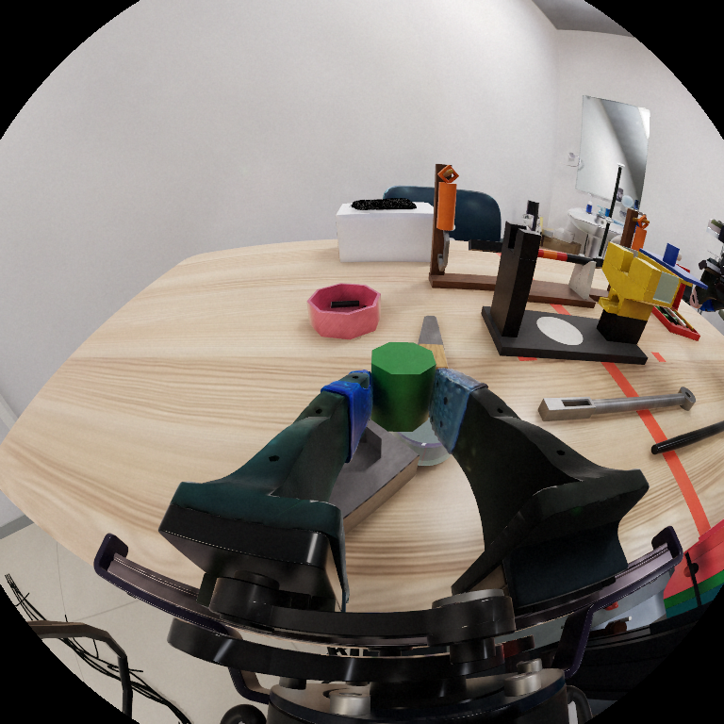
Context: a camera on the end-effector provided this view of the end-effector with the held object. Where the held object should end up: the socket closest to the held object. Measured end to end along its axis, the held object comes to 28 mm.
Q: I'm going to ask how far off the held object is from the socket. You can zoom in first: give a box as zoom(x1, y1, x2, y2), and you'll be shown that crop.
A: zoom(200, 280, 450, 530)
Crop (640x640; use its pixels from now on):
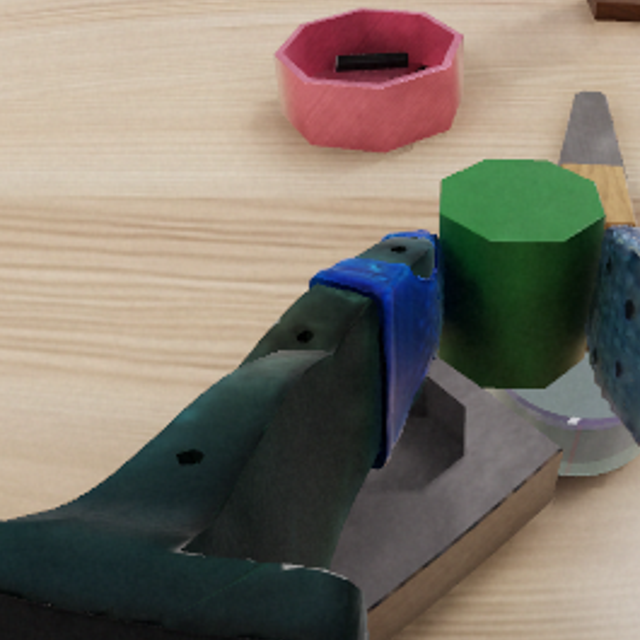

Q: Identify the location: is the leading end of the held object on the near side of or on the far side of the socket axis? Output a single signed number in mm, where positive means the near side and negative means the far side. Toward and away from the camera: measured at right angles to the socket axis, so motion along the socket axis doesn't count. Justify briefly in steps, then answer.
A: Leading end at (510, 339), socket at (392, 428)
Gap along the axis ≈ 29.8 mm
Pushed straight in, it lands at (500, 439)
Its miss has a component of 10.6 px to the near side
Scale that way ≈ 4.08 px/mm
Offset = 10.6 / 4.08 = 2.6 mm
Answer: 2.6

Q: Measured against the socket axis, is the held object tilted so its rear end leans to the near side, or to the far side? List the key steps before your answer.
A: Leading end at (510, 339)
20 mm back along its center line: (517, 241)
If it were straight, that would be at (517, 250)
The difference has a component of 10.2 px to the far side
At about 4.34 px/mm, that's 10.2 / 4.34 = 2.4 mm
Its rear end leans asin(2.4 / 20) = 7° that way, so its leading end points to the near side
Answer: far side
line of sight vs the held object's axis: 49°
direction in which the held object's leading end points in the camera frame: [0.01, 0.85, 0.52]
